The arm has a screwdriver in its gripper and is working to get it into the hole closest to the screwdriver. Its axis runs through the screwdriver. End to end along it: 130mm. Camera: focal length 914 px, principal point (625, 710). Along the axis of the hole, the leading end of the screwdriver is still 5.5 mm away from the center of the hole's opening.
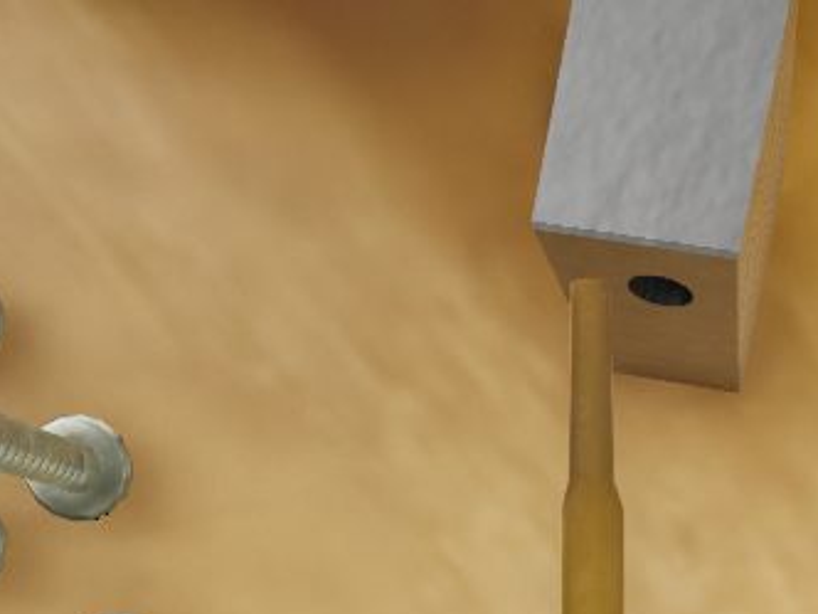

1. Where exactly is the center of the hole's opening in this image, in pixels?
(660, 291)

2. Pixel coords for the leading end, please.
(590, 284)

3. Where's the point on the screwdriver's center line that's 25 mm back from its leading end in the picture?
(592, 569)

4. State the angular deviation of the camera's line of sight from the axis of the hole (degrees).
70°

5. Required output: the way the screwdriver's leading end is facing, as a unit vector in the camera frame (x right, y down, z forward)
[0.00, -0.98, -0.18]

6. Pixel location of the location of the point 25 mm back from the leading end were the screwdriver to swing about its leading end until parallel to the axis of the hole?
(536, 562)

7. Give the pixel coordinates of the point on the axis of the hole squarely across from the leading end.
(649, 345)

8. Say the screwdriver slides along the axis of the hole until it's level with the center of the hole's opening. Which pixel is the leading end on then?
(602, 221)

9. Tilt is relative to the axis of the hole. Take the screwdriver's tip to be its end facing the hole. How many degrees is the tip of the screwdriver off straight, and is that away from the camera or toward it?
5°, toward the camera

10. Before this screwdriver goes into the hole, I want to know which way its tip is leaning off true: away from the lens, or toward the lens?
Toward the lens

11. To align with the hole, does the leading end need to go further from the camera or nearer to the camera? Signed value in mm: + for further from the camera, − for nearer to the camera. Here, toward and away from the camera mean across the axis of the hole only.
+13

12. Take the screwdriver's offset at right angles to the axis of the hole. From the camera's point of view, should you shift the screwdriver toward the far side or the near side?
The far side
